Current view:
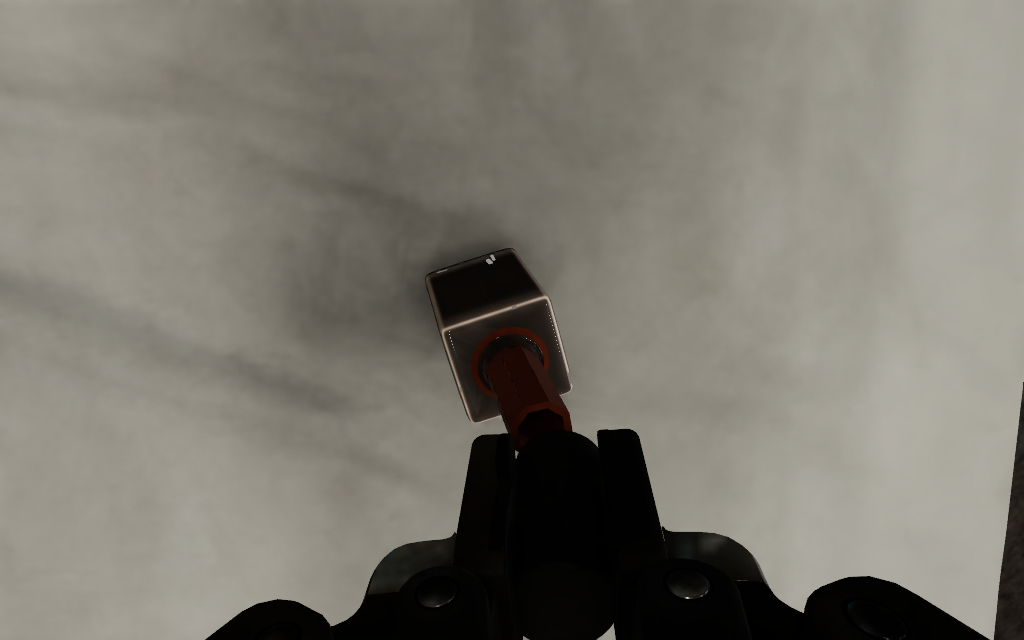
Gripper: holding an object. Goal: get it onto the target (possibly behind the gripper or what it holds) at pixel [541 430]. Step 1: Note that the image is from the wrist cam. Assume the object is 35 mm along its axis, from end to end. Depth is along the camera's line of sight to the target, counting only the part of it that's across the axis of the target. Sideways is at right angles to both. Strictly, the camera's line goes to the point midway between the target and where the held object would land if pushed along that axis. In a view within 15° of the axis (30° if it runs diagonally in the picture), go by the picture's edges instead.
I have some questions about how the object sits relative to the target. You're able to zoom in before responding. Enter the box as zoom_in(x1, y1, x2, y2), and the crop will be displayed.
zoom_in(390, 310, 720, 640)
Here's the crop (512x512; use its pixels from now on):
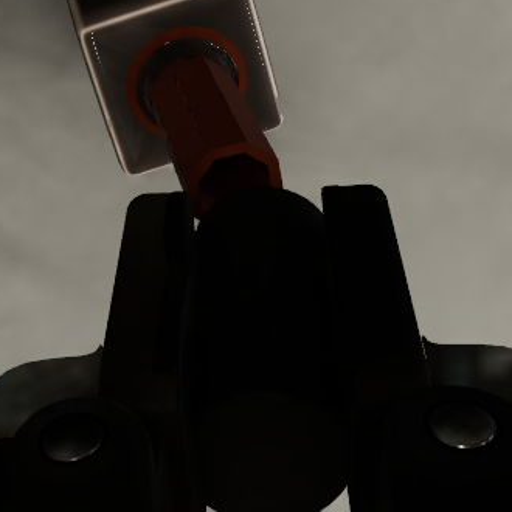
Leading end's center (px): (263, 244)
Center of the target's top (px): (235, 187)
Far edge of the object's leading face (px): (288, 298)
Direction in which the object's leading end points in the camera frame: [0.05, -0.41, 0.91]
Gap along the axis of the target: 6.6 mm
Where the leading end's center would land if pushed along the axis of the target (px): (250, 217)
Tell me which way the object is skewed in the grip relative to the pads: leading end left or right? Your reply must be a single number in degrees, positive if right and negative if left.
1
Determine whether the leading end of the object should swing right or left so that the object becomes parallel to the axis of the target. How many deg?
14 degrees left
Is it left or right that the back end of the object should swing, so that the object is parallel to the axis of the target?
Right
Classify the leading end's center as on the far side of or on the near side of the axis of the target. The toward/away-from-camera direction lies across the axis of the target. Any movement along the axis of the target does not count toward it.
Far side
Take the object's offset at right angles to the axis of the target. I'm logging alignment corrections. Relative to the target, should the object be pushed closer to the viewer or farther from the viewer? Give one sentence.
It should be pushed closer to the viewer.
